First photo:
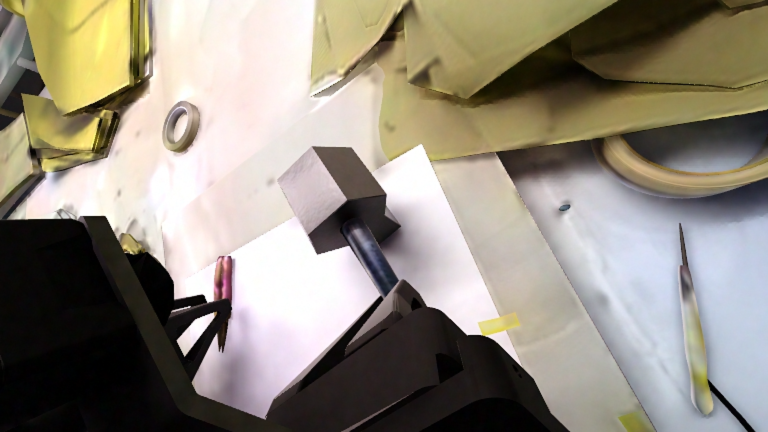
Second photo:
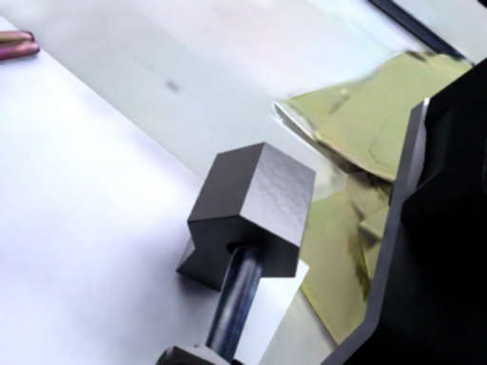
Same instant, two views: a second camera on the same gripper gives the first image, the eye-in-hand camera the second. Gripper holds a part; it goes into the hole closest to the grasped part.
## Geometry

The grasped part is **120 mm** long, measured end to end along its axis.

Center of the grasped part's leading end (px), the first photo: (350, 223)
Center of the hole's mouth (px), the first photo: (351, 226)
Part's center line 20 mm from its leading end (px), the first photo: (366, 249)
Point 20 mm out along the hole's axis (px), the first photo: (367, 250)
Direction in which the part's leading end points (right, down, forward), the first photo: [-0.52, -0.76, 0.38]
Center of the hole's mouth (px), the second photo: (242, 251)
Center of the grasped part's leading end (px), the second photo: (251, 252)
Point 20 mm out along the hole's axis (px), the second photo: (230, 289)
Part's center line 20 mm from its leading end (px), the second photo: (238, 290)
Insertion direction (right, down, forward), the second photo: [0.28, -0.76, 0.59]
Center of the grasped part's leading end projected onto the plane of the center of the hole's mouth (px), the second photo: (251, 250)
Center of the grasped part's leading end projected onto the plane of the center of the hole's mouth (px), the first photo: (349, 222)

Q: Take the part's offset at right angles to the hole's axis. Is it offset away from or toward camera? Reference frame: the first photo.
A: Toward

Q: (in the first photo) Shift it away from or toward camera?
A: Away

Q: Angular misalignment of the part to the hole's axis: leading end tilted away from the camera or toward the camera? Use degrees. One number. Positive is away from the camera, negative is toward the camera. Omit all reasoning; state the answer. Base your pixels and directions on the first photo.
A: 0

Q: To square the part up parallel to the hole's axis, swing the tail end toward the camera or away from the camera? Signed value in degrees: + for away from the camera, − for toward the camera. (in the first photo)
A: 0
